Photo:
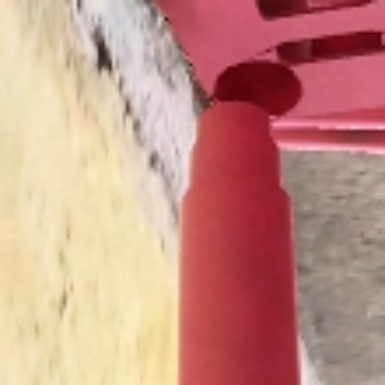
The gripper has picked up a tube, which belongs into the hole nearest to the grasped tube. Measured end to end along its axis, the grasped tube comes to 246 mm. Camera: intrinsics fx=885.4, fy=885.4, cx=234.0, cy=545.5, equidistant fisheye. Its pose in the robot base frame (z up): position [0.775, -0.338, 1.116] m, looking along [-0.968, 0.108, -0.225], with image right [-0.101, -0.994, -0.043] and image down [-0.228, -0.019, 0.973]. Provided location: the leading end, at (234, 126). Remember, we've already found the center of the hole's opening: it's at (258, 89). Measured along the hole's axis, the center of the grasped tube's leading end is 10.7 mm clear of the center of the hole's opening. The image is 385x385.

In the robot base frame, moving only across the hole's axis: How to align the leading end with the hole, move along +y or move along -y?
-y
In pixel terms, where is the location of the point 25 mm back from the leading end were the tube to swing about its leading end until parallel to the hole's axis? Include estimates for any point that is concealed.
(229, 210)
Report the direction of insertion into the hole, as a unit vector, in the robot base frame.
[0.00, 0.00, -1.00]
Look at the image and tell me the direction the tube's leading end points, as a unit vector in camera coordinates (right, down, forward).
[-0.01, -0.97, 0.26]
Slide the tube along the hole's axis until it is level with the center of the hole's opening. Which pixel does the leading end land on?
(236, 94)
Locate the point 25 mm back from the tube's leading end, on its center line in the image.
(235, 208)
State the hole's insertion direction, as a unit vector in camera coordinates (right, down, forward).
[0.04, -0.97, 0.22]
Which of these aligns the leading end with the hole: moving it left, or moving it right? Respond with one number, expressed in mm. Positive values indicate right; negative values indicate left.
5.3
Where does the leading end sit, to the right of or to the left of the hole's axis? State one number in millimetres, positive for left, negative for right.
5.3
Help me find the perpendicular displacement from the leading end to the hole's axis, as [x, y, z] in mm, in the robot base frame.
[1.4, -5.5, 0.0]
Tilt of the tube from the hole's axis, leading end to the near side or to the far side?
far side
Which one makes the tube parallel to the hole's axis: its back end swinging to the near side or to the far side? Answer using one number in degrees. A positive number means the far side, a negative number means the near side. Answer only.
2
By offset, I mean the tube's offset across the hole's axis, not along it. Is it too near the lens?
No
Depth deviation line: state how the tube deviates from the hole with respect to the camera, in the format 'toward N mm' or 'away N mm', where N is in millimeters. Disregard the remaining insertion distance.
away 2.0 mm
